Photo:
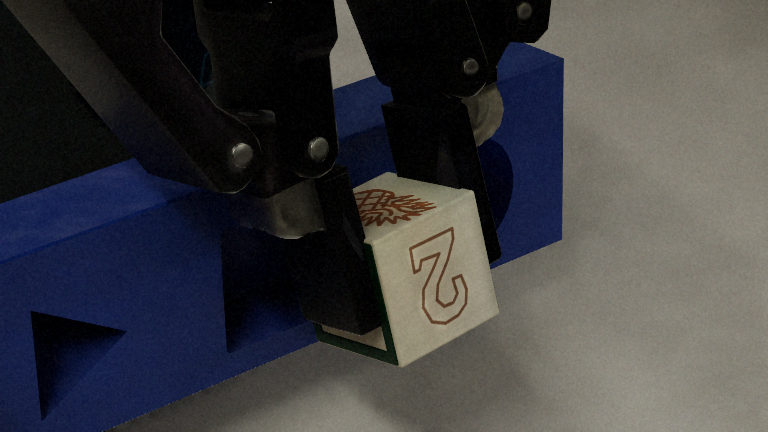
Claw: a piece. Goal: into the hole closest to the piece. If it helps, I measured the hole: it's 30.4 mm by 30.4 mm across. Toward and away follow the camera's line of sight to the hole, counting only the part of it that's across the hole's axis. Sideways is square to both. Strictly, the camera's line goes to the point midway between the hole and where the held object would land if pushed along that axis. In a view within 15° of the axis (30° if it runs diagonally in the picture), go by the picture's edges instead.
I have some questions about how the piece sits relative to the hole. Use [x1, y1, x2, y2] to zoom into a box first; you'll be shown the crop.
[170, 20, 570, 420]
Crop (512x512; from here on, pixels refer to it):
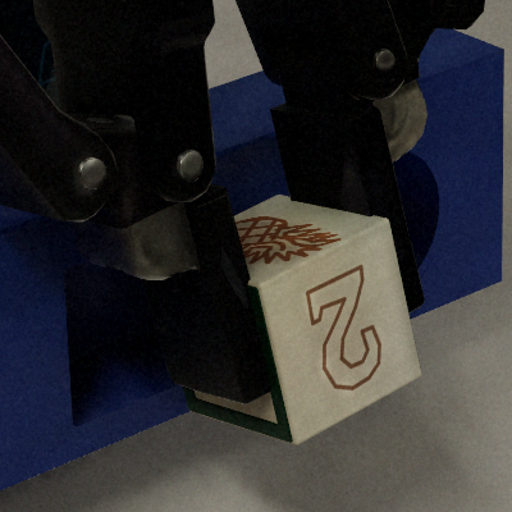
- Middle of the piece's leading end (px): (233, 302)
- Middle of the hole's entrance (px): (138, 322)
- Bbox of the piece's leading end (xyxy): [148, 192, 314, 413]
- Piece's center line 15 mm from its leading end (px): (288, 316)
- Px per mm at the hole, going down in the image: 5.8
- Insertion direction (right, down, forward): [-0.64, -0.32, 0.70]
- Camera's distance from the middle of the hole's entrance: 53.5 cm
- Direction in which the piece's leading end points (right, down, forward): [-0.63, -0.15, 0.76]
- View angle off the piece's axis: 40°
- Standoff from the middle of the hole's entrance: 10.8 mm
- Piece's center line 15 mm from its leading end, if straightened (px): (289, 331)
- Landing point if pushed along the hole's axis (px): (194, 281)

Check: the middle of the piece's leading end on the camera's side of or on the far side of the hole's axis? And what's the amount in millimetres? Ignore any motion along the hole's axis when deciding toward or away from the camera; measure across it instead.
7.3 mm to the far side

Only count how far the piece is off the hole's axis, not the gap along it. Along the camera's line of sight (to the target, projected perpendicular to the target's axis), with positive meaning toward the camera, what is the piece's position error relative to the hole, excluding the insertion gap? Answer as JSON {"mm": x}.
{"mm": -7.3}

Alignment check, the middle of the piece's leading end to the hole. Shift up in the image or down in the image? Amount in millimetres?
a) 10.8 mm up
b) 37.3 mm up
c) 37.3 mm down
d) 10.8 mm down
d

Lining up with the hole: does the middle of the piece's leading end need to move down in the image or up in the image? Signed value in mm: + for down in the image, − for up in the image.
10.8

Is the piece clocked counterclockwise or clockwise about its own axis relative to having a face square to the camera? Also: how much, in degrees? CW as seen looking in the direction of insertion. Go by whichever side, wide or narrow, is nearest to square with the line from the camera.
35° counterclockwise

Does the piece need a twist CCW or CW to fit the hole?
It needs a 5° twist CW.

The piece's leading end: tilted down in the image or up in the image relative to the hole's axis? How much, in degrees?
8° down

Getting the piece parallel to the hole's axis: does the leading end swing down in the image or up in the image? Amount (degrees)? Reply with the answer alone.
8° up

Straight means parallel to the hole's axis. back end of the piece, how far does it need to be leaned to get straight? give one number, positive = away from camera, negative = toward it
+7°

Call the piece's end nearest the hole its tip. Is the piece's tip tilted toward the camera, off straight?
No.

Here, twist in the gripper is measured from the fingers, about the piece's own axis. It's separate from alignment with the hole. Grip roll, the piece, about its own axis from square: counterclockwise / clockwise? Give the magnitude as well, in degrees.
1° clockwise
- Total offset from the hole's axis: 13.0 mm
